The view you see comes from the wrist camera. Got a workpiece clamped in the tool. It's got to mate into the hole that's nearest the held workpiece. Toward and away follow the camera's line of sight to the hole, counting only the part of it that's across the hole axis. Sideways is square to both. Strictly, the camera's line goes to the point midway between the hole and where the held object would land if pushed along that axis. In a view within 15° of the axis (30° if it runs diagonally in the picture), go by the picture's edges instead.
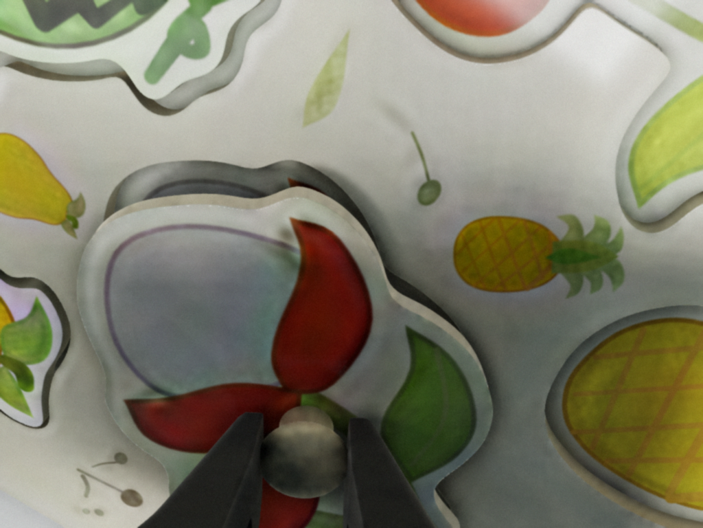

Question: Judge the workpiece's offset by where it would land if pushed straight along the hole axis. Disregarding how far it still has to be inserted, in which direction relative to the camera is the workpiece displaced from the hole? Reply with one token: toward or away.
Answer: toward
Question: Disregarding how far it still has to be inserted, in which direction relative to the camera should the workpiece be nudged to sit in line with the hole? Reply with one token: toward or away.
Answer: away
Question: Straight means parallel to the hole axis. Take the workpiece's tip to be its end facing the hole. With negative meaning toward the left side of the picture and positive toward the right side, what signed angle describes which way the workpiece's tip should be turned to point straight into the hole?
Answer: +10°
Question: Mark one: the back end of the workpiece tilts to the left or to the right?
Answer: right
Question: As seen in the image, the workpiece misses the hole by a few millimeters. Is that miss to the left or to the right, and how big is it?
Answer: To the right, 3.0 mm
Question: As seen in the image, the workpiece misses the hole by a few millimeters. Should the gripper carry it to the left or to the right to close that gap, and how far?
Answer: To the left, 3.0 mm
